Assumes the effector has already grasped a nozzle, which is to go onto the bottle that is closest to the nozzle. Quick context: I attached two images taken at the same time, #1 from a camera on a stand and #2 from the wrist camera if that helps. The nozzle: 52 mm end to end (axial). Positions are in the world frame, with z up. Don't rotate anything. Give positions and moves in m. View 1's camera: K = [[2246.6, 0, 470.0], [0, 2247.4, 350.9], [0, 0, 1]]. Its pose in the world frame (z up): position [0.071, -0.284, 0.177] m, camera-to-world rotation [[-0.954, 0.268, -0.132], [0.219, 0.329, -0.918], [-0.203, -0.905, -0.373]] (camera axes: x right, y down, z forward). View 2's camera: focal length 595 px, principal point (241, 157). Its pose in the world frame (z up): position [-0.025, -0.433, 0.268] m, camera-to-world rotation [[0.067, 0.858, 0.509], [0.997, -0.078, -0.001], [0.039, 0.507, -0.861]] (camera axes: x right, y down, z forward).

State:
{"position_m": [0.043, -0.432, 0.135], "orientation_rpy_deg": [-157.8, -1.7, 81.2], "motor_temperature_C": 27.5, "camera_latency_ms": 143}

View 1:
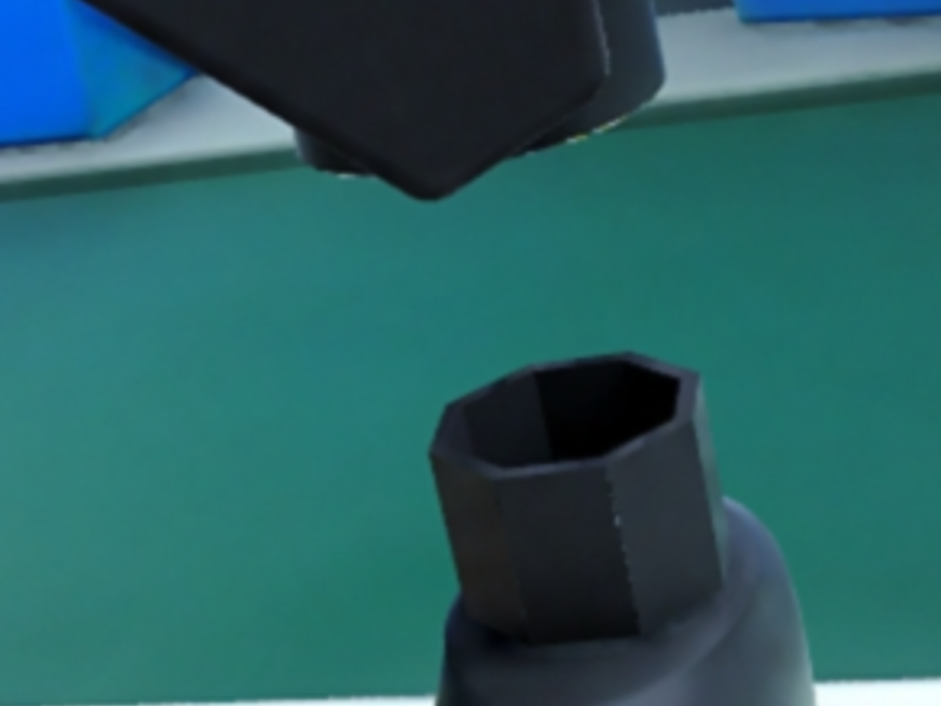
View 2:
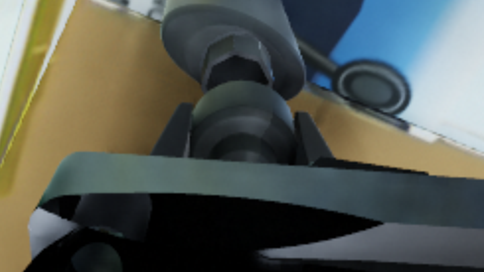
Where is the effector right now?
[0.043, -0.432, 0.135]
